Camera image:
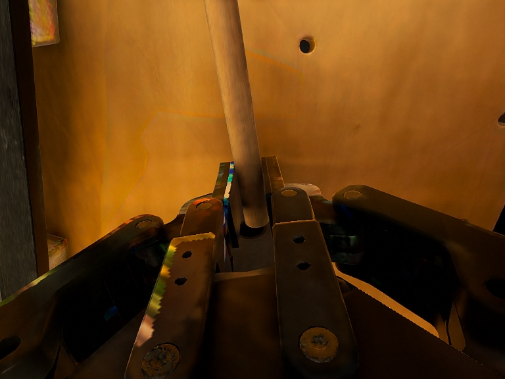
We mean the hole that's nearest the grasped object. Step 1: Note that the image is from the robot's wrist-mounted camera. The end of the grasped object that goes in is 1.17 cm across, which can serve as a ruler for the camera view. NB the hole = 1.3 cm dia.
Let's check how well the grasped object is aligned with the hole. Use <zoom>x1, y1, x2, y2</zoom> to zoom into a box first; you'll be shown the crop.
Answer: <zoom>220, 150, 330, 260</zoom>
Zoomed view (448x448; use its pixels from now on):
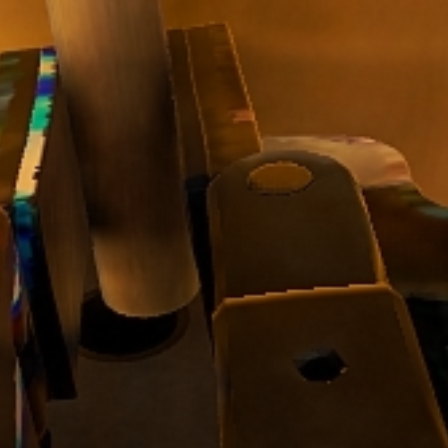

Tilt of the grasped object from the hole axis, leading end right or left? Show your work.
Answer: Leading end at (151, 291)
20 mm back along its center line: (126, 139)
If it were straight, that would be at (137, 140)
The difference has a component of 10.8 px left
At about 9.17 px/mm, that's 10.8 / 9.17 = 1.2 mm
Its rear end leans asin(1.2 / 20) = 3° that way, so its leading end points right
Final answer: right
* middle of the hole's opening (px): (123, 321)
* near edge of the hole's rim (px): (126, 355)
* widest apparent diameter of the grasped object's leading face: 99 px
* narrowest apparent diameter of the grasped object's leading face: 54 px
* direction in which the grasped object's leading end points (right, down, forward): [0.15, 0.88, 0.46]
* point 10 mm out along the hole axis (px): (115, 250)
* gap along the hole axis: 3.8 mm
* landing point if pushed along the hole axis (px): (154, 317)
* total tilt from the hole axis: 4 degrees
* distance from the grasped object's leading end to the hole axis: 3.6 mm
